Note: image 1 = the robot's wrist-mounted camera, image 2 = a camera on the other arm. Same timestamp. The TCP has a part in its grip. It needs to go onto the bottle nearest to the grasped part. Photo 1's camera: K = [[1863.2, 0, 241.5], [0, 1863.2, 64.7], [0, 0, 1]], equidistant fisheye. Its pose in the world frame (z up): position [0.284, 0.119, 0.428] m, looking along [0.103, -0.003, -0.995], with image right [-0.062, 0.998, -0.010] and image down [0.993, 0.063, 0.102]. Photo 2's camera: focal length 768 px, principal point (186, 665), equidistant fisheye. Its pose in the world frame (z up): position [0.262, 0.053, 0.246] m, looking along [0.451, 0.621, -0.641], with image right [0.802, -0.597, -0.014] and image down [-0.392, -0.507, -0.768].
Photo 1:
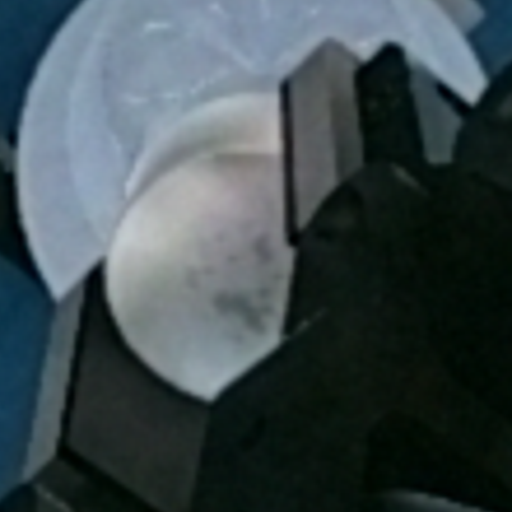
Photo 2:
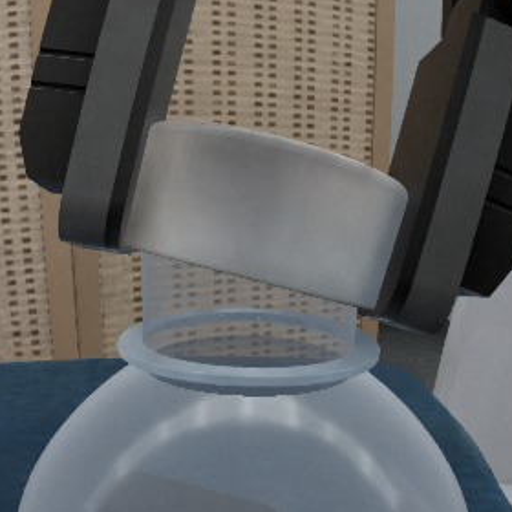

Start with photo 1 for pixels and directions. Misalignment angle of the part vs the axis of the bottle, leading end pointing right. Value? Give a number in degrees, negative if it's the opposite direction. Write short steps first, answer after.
Leading end at (261, 221)
10 mm back along its center line: (254, 263)
If it were straight, that would be at (261, 239)
The difference has a component of 6.8 px left
At about 9.69 px/mm, that's 6.8 / 9.69 = 0.7 mm
Its rear end leans asin(0.7 / 10) = 4° that way, so its leading end points right
=> +4

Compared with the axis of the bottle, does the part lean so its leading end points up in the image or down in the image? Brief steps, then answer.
Leading end at (261, 221)
10 mm back along its center line: (254, 263)
If it were straight, that would be at (261, 239)
The difference has a component of 25.1 px down in the image
At about 9.48 px/mm, that's 25.1 / 9.48 = 2.6 mm
Its rear end leans asin(2.6 / 10) = 15° that way, so its leading end points up in the image
=> Up

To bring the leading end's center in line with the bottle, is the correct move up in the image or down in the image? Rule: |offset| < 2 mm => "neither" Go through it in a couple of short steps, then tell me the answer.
Leading end at (261, 221), bottle at (259, 208)
Gap along the axis ≈ 7.8 mm
Pushed straight on, it lands at (261, 208)
Its miss has a component of 0.1 px up in the image
Scale that way ≈ 8.75 px/mm
Offset = 0.1 / 8.75 = 0.0 mm
=> neither

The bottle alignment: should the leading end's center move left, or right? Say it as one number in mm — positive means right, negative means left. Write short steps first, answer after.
Leading end at (261, 221), bottle at (259, 208)
Gap along the axis ≈ 7.8 mm
Pushed straight on, it lands at (261, 208)
Its miss has a component of 1.8 px right
Scale that way ≈ 8.9 px/mm
Offset = 1.8 / 8.9 = 0.2 mm
=> -0.2

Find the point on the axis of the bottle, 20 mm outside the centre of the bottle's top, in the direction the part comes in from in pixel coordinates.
(259, 243)

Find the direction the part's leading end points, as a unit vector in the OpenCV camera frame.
[0.08, -0.36, 0.93]

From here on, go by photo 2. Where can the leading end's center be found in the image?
(248, 272)

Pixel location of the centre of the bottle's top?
(248, 336)

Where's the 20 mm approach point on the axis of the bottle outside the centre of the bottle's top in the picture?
(251, 171)

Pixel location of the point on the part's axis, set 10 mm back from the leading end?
(270, 192)

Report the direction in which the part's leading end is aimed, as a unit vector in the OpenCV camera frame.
[-0.23, 0.82, 0.53]

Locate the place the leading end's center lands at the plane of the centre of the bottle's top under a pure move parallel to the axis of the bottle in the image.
(247, 335)

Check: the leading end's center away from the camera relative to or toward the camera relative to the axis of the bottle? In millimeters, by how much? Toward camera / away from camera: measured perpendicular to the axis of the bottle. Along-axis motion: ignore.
Away, 0.1 mm

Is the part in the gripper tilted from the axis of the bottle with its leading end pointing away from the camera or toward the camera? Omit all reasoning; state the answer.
Toward
